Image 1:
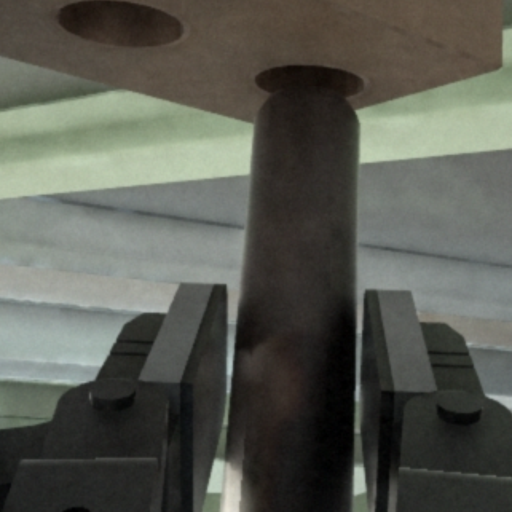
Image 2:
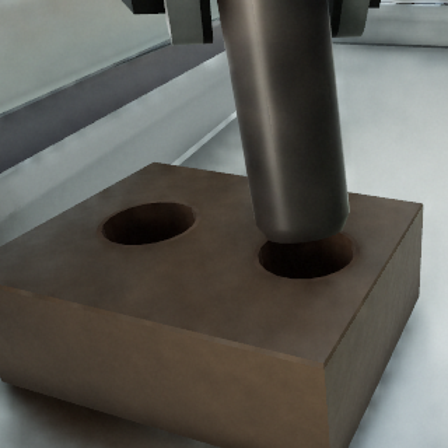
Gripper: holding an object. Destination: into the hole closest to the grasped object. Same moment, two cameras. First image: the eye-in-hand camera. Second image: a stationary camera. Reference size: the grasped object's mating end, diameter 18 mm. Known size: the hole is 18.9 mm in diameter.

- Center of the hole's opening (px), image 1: x=309, y=83
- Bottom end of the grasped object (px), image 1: x=307, y=109
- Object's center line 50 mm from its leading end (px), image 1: x=292, y=397
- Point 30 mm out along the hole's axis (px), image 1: x=300, y=257
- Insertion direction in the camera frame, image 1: [0.05, -0.98, 0.21]
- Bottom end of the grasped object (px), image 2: x=304, y=231
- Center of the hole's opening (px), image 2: x=307, y=251
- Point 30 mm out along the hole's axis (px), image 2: x=294, y=100
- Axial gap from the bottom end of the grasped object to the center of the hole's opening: 5 mm
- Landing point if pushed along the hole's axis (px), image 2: x=306, y=251
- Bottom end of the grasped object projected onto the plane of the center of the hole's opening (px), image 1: x=309, y=83

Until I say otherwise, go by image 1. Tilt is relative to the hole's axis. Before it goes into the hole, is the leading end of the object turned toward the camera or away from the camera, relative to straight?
away

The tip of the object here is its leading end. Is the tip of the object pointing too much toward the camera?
No

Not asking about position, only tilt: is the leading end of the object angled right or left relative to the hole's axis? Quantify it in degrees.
0 degrees

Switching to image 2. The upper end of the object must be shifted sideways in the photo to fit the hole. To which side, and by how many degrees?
Right, 3°
